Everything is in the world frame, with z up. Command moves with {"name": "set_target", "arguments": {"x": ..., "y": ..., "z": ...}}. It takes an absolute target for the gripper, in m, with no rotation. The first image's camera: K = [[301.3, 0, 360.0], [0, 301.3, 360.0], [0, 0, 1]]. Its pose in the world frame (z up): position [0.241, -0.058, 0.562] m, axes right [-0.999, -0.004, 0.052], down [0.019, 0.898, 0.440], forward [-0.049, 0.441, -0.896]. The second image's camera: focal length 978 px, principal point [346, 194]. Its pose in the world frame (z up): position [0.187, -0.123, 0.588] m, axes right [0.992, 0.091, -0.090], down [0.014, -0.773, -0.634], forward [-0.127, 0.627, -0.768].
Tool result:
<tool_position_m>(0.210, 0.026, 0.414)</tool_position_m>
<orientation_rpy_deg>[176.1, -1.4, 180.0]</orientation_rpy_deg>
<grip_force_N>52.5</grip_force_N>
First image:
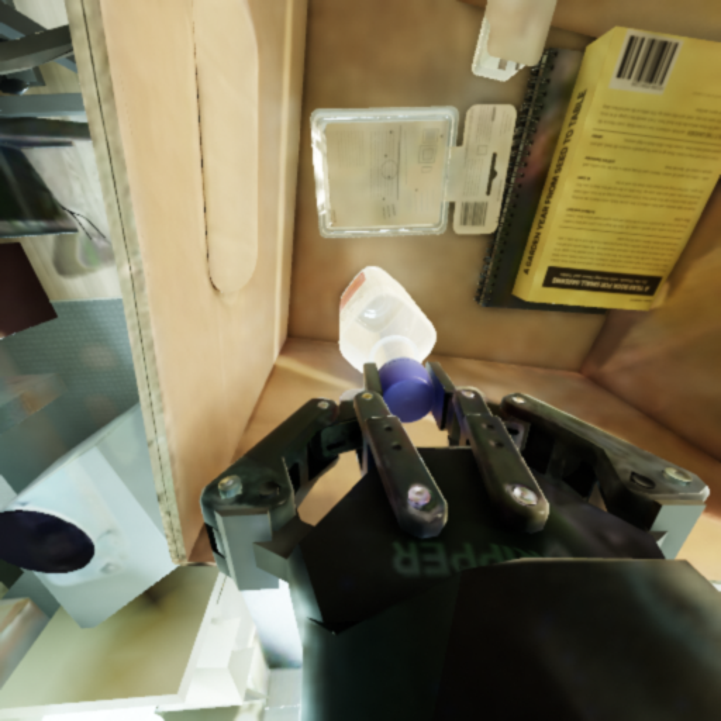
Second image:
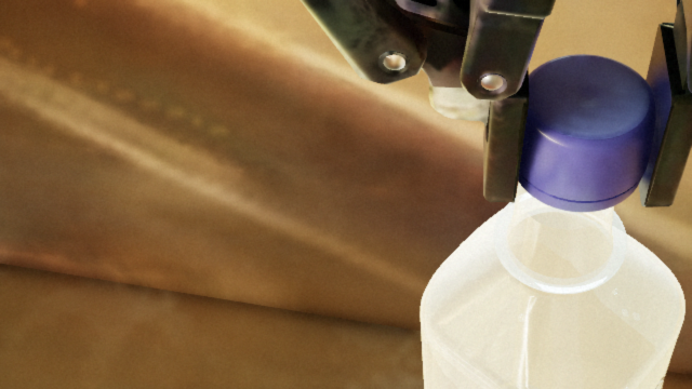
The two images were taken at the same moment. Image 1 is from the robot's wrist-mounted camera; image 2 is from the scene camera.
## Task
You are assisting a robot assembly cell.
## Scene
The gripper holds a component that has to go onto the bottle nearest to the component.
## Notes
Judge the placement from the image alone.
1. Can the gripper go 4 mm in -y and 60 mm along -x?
{"name": "set_target", "arguments": {"x": 0.150, "y": 0.022, "z": 0.414}}
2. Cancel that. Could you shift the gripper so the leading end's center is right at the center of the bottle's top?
{"name": "set_target", "arguments": {"x": 0.209, "y": 0.029, "z": 0.401}}
